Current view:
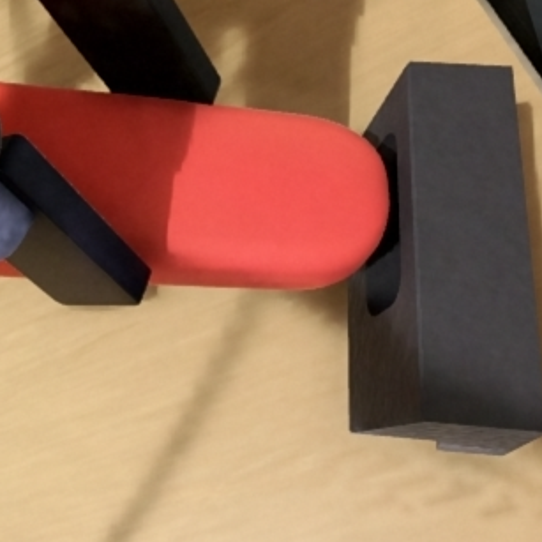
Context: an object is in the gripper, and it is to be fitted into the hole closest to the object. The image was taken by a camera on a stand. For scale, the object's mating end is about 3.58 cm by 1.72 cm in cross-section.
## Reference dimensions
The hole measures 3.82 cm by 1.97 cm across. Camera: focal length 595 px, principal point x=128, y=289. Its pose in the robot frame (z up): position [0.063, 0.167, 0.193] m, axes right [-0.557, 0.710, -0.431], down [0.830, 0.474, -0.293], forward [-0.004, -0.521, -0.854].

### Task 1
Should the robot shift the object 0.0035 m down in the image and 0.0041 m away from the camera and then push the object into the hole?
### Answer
No. Roll the object 4.7° clockwise, as seen from its tail end. Then make that move, and push it straight in.

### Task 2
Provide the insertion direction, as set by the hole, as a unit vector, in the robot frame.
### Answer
[-0.49, 0.78, -0.39]

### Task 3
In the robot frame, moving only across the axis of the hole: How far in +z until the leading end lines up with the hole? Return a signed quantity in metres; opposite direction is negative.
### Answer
-0.0047

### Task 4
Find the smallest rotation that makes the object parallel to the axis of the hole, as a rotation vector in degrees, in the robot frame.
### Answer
[0, 0, 0]

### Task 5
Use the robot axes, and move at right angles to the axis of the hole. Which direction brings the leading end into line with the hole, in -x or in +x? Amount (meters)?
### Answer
0.0023 m +x

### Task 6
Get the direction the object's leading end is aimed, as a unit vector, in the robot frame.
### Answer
[-0.48, 0.78, -0.40]
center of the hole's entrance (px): x=380, y=225
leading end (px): x=378, y=208
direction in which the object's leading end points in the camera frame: [0.99, 0.09, -0.06]
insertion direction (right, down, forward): [0.99, 0.08, -0.07]
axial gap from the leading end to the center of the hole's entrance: 0.0023 m
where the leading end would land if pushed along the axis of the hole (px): x=389, y=209
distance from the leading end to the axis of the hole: 0.0053 m
